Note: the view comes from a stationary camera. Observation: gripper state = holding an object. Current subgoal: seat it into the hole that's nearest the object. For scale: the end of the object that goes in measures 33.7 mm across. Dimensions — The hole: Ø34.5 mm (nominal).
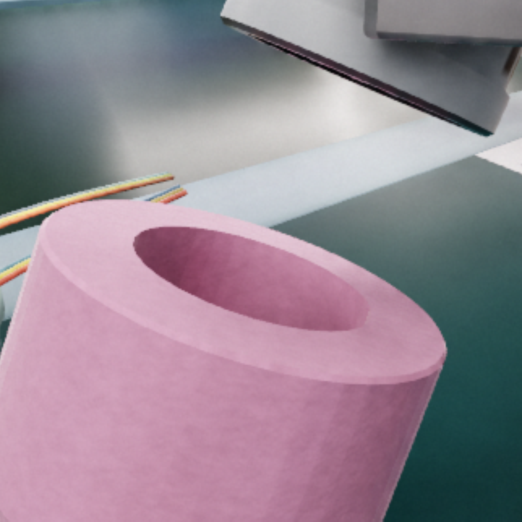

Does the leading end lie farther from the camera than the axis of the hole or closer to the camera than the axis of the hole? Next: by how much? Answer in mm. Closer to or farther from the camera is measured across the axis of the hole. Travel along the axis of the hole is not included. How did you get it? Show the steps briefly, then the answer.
Leading end at (356, 81), hole at (256, 273)
Gap along the axis ≈ 30.1 mm
Pushed straight in, it lands at (272, 317)
Its miss has a component of 36.2 px closer to the camera
Scale that way ≈ 2.46 px/mm
Offset = 36.2 / 2.46 = 14.7 mm
Answer: Closer, 14.7 mm

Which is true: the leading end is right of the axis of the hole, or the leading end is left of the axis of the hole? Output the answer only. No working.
Right

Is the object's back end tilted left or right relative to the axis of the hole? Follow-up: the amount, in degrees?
Right, 3°

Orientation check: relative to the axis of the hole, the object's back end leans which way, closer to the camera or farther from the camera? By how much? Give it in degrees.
Farther, 1°

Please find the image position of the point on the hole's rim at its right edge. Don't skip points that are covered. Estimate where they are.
(372, 312)

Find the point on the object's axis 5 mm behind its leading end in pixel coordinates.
(373, 41)

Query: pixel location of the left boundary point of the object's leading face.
(220, 22)

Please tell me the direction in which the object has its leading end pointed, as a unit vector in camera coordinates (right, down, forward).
[-0.39, 0.92, 0.09]

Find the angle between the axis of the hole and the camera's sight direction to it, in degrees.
73°

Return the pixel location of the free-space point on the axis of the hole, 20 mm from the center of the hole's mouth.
(303, 140)

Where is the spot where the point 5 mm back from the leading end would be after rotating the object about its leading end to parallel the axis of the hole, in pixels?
(371, 40)
